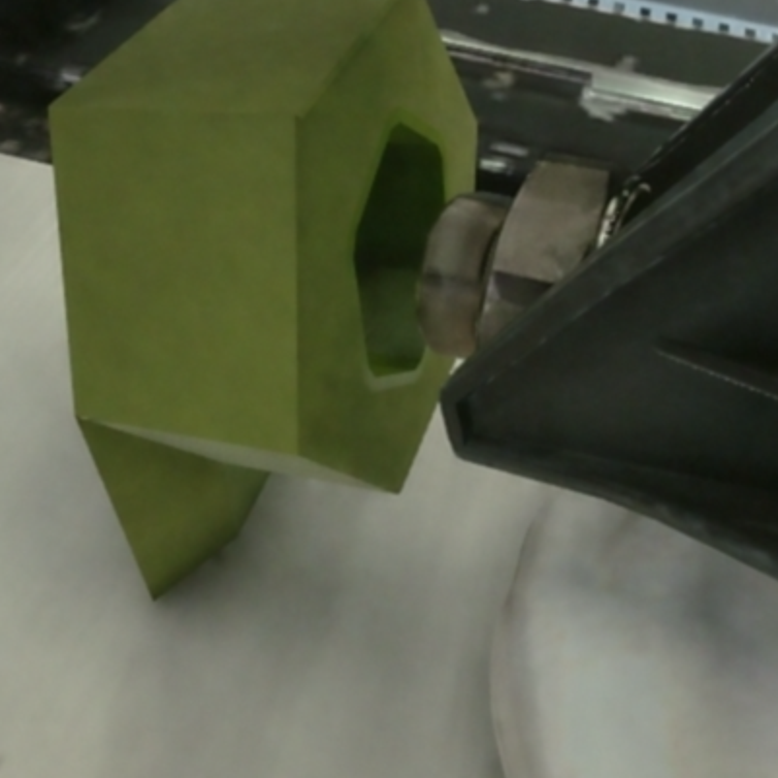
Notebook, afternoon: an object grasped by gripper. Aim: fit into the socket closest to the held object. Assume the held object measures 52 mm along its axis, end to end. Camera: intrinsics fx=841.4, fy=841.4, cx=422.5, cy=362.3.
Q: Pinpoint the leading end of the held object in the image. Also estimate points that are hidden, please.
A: (449, 269)
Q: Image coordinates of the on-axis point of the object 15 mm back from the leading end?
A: (535, 289)
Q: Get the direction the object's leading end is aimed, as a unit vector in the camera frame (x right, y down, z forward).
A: [-0.89, -0.25, 0.39]
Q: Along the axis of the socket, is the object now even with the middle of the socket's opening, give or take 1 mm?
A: no
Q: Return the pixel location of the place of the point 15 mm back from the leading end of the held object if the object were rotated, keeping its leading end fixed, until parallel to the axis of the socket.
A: (539, 278)
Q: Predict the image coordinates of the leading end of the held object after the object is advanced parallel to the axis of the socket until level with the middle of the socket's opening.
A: (398, 265)
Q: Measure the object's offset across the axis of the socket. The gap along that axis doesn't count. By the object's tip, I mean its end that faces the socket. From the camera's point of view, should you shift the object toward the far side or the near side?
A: The far side
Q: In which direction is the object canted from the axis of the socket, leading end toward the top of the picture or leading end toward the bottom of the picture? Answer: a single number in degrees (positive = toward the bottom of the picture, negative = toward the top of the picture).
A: -7
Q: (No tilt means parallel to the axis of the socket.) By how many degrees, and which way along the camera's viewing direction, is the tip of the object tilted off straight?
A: 5° away from the camera
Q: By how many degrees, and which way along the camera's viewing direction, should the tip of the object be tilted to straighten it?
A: 5° toward the camera
